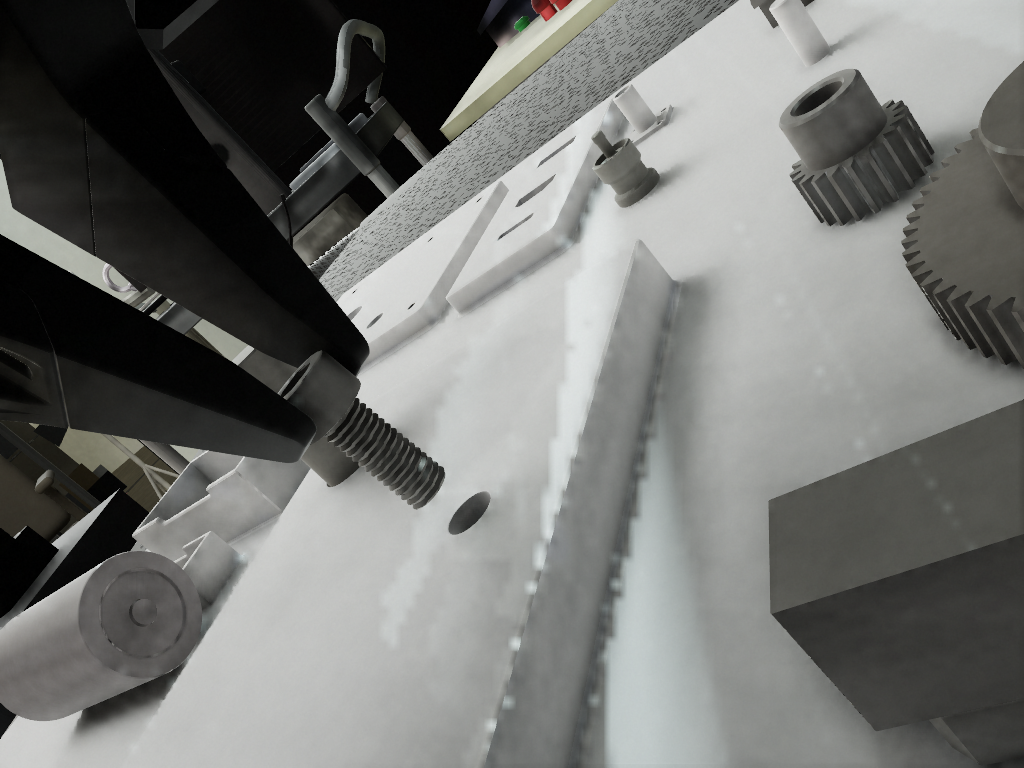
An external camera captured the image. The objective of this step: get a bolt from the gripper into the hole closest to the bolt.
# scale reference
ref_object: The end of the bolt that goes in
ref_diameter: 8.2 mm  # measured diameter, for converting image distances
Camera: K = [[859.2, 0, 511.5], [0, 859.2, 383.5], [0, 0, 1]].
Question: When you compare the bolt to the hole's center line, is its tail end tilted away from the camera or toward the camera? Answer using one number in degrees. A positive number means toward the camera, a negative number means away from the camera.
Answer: -1
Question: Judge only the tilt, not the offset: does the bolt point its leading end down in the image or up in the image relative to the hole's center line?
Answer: up
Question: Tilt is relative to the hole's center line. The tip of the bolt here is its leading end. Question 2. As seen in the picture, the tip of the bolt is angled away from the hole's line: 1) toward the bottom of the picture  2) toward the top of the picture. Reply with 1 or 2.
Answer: 2
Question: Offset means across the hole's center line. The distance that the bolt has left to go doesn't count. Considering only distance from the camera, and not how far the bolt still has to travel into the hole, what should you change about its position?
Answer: Move it closer to the camera
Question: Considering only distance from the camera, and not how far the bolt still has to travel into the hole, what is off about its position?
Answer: It is too far from the camera
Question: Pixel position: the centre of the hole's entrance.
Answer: [468, 512]
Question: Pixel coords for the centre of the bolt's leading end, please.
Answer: [430, 489]
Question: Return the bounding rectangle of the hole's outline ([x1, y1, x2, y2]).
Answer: [448, 491, 489, 533]
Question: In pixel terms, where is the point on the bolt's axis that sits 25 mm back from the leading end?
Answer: [310, 394]
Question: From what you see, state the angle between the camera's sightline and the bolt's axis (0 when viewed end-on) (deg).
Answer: 70 degrees
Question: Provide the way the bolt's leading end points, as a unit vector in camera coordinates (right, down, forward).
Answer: [0.71, 0.63, 0.33]
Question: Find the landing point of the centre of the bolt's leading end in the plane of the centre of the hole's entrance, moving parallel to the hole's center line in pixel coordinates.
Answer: [459, 517]
